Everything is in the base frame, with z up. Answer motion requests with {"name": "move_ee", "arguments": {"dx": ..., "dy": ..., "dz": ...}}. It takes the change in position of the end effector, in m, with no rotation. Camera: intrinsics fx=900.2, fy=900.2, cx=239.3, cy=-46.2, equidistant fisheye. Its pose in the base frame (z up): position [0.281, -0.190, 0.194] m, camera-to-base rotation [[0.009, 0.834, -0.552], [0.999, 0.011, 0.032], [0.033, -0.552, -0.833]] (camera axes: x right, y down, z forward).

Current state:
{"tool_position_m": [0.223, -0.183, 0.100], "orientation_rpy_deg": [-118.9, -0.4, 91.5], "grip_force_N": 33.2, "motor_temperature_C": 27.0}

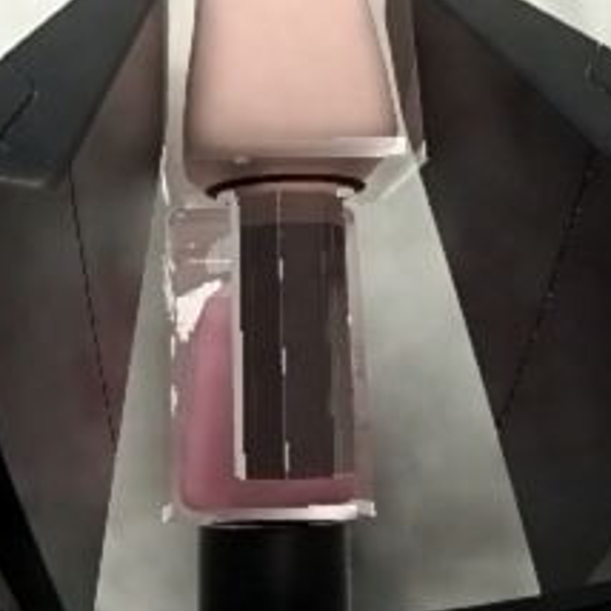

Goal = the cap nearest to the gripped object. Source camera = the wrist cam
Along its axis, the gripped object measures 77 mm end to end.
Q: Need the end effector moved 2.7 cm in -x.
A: {"name": "move_ee", "arguments": {"dx": -0.027, "dy": 0.000, "dz": 0.000}}
